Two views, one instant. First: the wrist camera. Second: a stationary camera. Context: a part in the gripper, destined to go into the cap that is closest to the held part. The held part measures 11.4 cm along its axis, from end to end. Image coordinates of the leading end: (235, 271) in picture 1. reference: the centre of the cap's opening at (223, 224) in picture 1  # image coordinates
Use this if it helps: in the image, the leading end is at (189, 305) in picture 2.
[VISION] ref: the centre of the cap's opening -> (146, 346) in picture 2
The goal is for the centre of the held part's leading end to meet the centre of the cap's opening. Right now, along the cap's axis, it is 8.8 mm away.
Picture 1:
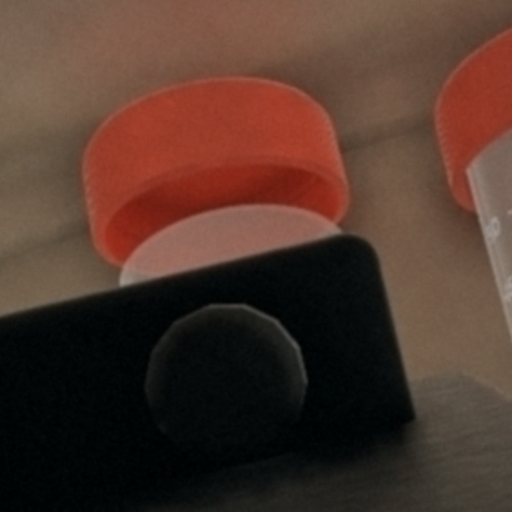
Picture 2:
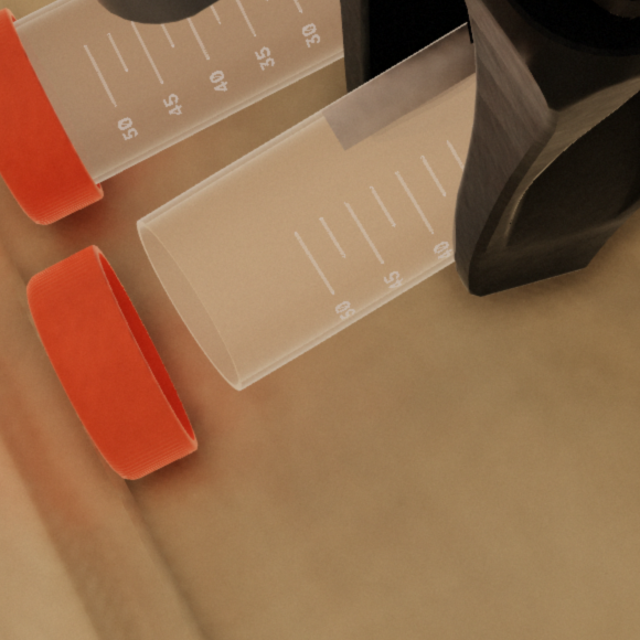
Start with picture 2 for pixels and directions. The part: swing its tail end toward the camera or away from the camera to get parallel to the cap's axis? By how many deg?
6° away

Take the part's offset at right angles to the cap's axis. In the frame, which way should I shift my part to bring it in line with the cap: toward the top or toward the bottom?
bottom

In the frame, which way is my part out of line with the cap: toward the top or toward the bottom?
top

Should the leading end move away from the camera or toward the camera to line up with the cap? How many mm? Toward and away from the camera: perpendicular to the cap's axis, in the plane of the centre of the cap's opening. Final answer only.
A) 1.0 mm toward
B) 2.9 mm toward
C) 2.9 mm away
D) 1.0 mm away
C
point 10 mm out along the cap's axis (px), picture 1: (237, 291)
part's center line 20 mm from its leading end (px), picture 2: (303, 236)
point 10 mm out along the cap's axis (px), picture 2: (205, 316)
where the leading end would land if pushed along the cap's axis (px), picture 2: (137, 331)
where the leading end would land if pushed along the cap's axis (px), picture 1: (223, 211)
